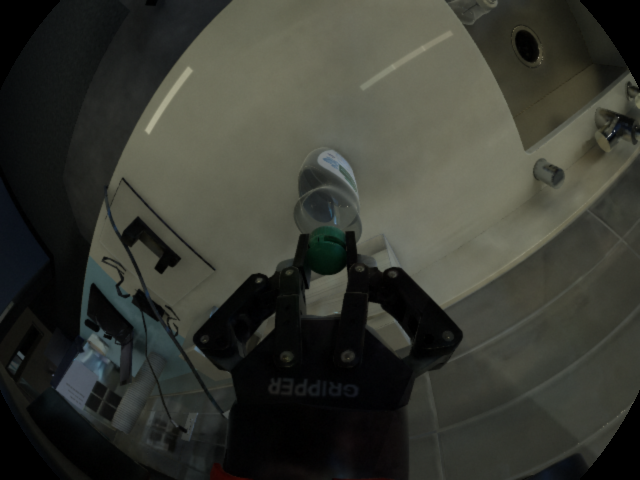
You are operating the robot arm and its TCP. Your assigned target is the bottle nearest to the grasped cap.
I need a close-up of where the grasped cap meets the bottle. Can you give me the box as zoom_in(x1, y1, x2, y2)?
zoom_in(280, 180, 380, 280)
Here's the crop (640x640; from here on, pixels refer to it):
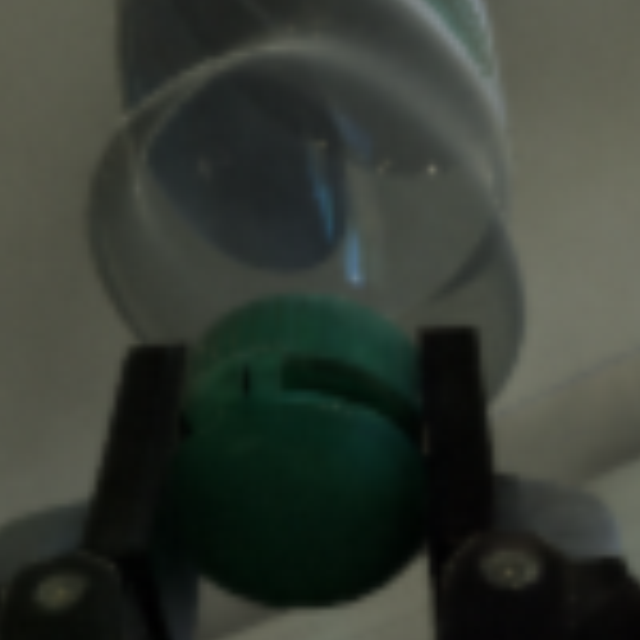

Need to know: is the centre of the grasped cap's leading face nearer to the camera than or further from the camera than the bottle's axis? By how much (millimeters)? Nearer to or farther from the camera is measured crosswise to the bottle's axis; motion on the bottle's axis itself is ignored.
Nearer, 6 mm
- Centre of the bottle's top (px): (302, 377)
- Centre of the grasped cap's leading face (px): (305, 401)
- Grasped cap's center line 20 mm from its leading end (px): (298, 508)
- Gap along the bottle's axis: 14 mm
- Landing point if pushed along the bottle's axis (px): (309, 340)
